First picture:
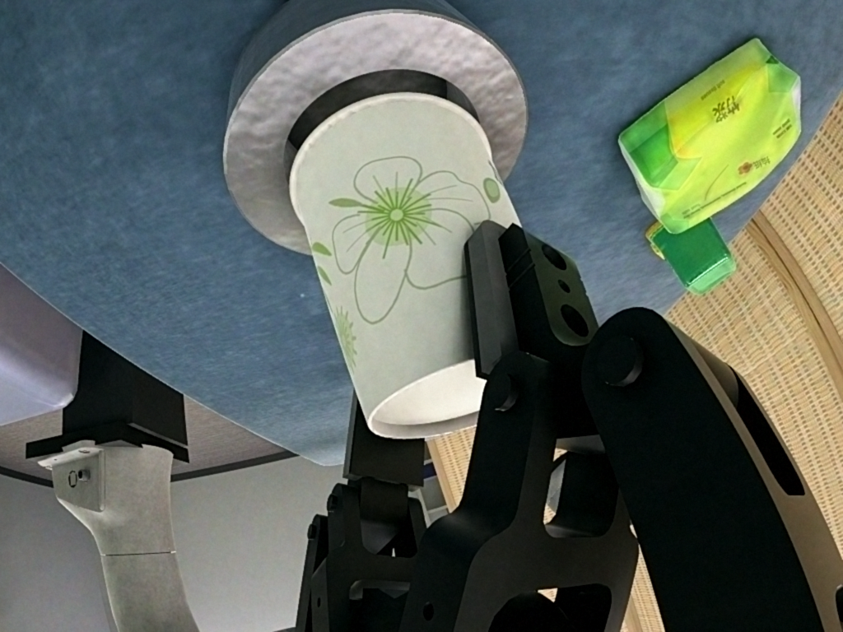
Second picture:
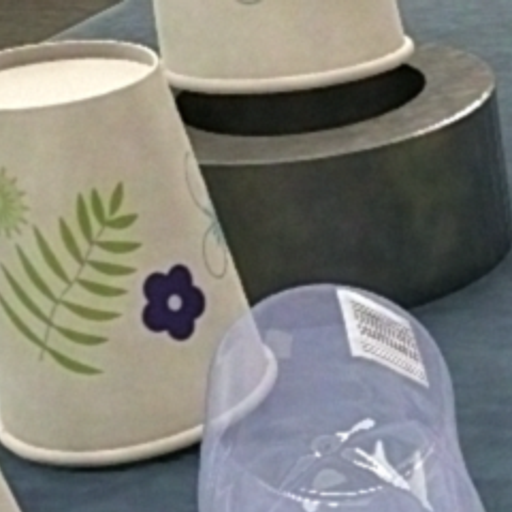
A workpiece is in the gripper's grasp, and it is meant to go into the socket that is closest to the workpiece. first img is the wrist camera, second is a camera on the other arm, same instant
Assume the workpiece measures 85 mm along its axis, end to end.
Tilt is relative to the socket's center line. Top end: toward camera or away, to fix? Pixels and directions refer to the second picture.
toward
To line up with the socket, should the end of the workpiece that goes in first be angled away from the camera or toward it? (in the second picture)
away
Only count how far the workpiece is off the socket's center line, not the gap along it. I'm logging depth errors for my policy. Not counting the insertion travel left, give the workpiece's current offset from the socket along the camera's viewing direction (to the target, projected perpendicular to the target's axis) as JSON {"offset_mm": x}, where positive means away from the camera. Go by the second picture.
{"offset_mm": -4}
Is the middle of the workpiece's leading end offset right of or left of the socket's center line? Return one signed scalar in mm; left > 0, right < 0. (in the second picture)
2
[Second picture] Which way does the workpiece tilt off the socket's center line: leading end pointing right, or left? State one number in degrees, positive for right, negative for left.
-1
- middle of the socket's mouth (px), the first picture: [385, 160]
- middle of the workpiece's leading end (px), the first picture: [392, 184]
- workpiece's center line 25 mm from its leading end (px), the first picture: [409, 230]
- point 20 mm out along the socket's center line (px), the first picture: [399, 196]
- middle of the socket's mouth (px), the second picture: [295, 93]
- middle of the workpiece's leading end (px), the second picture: [283, 65]
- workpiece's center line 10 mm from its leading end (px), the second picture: [276, 29]
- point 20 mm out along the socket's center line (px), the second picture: [281, 23]
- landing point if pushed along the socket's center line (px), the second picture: [290, 97]
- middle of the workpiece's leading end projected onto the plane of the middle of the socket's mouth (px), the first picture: [386, 168]
